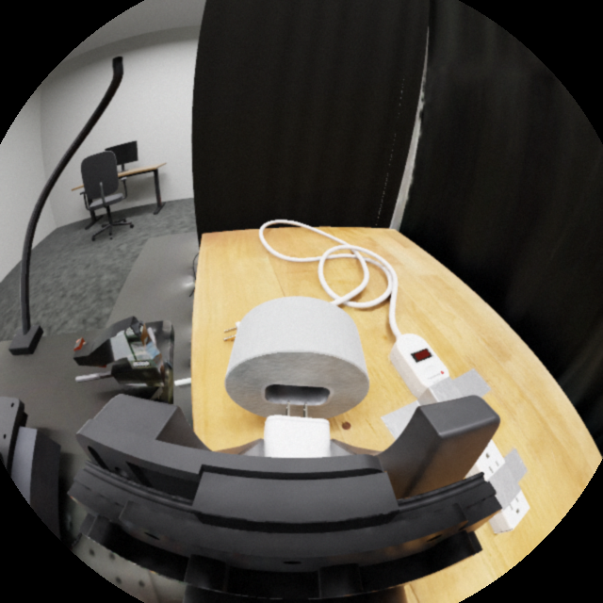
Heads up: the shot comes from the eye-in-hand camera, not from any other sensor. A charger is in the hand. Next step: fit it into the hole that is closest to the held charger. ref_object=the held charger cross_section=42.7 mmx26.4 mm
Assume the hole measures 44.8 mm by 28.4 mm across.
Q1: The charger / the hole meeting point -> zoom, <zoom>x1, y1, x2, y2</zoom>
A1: <zoom>230, 360, 350, 480</zoom>
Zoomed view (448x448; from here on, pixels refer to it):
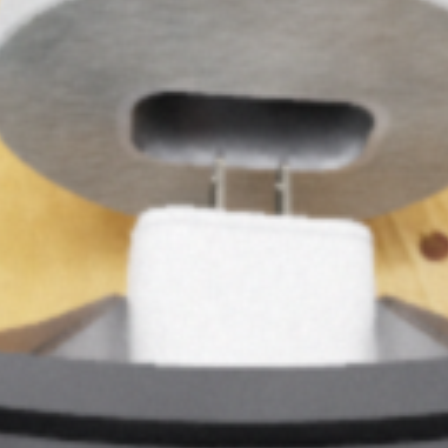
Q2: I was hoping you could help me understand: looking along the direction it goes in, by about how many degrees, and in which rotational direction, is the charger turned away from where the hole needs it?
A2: 8° clockwise
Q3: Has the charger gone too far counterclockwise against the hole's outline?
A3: No
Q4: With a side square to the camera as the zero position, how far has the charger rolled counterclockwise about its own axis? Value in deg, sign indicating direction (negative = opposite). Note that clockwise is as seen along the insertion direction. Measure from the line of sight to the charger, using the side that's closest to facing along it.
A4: -14
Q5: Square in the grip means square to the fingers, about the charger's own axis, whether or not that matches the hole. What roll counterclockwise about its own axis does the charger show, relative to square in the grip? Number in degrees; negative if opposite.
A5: -13
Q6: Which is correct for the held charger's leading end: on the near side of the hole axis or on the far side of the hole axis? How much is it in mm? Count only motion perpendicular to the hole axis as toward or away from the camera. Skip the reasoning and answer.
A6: 7.8 mm to the far side
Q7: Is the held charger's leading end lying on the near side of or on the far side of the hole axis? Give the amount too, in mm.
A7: 7.8 mm to the far side
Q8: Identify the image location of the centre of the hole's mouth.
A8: [251, 134]
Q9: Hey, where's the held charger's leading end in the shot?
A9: [250, 162]
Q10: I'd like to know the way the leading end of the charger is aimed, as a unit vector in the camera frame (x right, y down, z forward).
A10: [-0.01, -0.64, 0.76]
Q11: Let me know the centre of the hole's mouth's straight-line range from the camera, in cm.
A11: 16.8 cm
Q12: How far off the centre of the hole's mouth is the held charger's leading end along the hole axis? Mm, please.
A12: 2.1 mm
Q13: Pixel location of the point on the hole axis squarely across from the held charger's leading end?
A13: [250, 144]
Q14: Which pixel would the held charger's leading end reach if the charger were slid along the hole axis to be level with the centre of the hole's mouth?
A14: [250, 153]
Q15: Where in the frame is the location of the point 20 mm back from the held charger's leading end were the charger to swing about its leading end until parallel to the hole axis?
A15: [249, 257]
